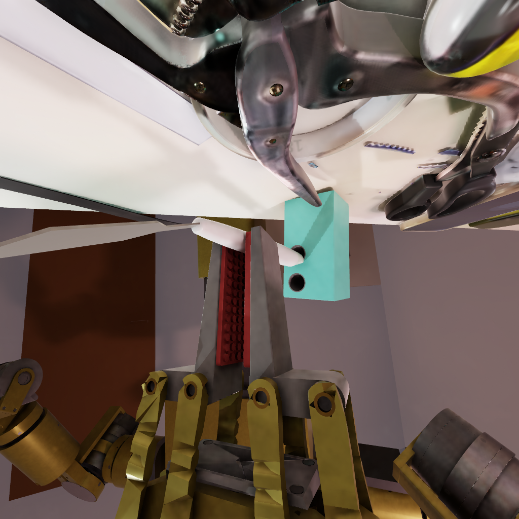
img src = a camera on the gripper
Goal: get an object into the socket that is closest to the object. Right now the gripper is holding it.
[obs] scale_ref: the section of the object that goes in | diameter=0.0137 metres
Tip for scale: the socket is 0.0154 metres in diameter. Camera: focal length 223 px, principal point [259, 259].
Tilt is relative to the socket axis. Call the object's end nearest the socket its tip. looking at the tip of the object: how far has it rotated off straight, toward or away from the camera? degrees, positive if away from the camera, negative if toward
+12°
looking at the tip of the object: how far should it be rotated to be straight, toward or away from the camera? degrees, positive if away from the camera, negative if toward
-12°
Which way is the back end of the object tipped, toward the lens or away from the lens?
Toward the lens
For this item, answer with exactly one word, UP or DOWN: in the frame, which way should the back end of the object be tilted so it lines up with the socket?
DOWN
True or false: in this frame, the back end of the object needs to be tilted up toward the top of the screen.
False
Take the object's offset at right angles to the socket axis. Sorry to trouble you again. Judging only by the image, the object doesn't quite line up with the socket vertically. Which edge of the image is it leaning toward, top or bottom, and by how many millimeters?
Bottom, 5.8 mm
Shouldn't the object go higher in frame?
Yes
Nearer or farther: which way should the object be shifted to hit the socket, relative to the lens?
Farther
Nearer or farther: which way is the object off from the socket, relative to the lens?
Nearer
